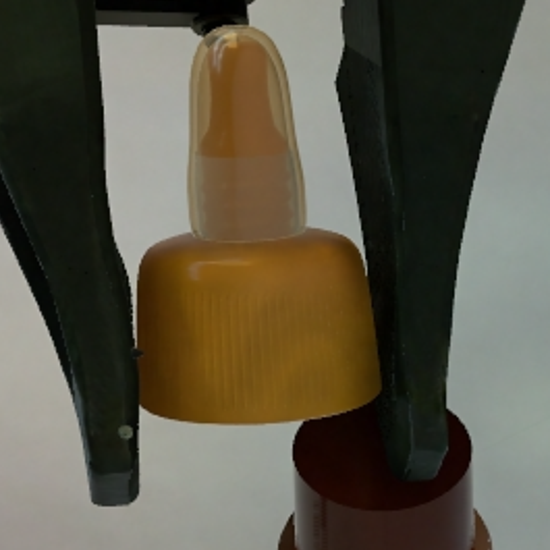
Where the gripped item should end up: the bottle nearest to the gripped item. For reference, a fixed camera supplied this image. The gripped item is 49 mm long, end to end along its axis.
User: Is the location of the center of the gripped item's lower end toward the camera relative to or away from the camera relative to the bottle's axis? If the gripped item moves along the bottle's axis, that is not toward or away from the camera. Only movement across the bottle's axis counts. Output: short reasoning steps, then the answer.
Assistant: Lower end at (260, 395), bottle at (382, 448)
Gap along the axis ≈ 7.6 mm
Pushed straight on, it lands at (262, 437)
Its miss has a component of 14.9 px away from the camera
Scale that way ≈ 4.92 px/mm
Offset = 14.9 / 4.92 = 3.0 mm
So: away

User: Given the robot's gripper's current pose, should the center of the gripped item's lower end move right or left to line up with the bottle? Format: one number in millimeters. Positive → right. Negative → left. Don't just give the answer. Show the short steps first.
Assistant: Lower end at (260, 395), bottle at (382, 448)
Gap along the axis ≈ 7.6 mm
Pushed straight on, it lands at (262, 437)
Its miss has a component of 119.9 px left
Scale that way ≈ 7.34 px/mm
Offset = 119.9 / 7.34 = 16.3 mm
So: 16.3

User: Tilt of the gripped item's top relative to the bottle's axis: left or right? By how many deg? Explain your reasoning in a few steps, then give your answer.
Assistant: Lower end at (260, 395)
30 mm back along its center line: (248, 174)
If it were straight, that would be at (250, 216)
The difference has a component of 3.2 px left
At about 7.82 px/mm, that's 3.2 / 7.82 = 0.4 mm
Its top leans asin(0.4 / 30) = 1° that way, so its lower end points right
So: left, 1°

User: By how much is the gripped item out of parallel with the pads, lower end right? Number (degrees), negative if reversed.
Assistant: 0

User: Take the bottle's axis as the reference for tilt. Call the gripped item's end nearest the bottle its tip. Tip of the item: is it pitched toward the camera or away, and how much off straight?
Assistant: Toward, 28°

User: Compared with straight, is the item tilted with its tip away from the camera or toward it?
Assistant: It's tilted with its tip toward the camera.
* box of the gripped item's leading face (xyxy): [138, 368, 381, 425]
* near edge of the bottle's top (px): (386, 511)
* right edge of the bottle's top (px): (473, 445)
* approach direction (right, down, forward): [-0.04, 0.75, 0.66]
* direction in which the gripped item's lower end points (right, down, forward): [0.02, 0.97, 0.24]
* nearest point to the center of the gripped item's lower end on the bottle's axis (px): (382, 406)
